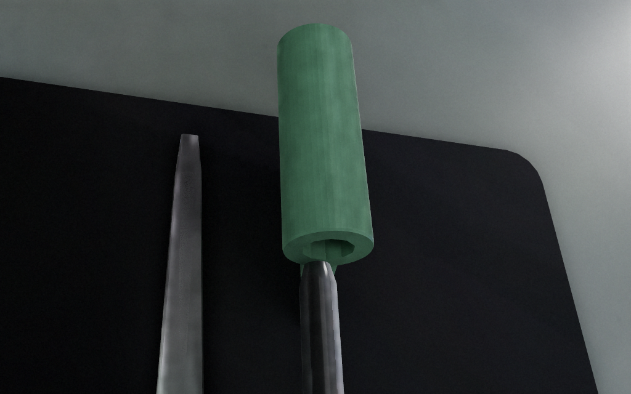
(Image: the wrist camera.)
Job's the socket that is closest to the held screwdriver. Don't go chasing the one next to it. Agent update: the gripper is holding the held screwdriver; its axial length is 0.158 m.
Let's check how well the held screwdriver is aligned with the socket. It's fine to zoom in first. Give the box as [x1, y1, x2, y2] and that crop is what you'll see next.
[220, 190, 390, 360]
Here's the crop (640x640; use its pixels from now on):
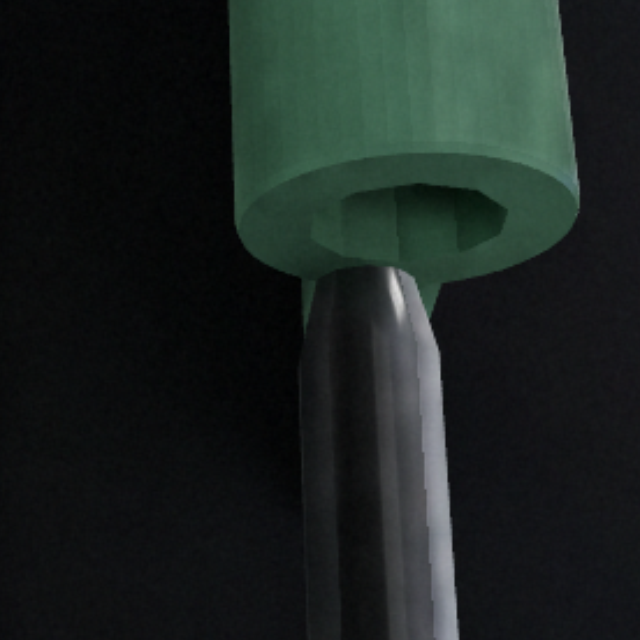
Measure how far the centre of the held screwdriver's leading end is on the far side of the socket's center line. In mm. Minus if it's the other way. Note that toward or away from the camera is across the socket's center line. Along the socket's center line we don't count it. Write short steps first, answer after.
Leading end at [364, 284], socket at [408, 224]
Gap along the axis ≈ 2.8 mm
Pushed straight in, it lands at [361, 239]
Its miss has a component of 12.3 px away from the camera
Scale that way ≈ 6.54 px/mm
Offset = 12.3 / 6.54 = 1.9 mm
=> +1.9
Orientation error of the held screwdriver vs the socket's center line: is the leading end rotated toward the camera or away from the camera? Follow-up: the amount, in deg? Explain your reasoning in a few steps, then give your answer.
If it were straight, the held screwdriver would be seen about 69° from end-on
It's seen about 69° from end-on
Its tail end leans 69 - 69 = 0°
=> 0°
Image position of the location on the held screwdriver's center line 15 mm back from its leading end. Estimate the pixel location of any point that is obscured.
[377, 536]
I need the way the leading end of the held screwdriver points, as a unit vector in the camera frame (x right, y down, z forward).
[-0.05, -0.88, 0.47]
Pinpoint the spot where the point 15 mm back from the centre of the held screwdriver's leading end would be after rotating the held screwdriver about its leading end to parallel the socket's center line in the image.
[379, 536]
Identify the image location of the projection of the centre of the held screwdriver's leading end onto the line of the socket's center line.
[411, 269]
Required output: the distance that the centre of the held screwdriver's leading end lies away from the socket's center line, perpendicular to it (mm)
3.4 mm
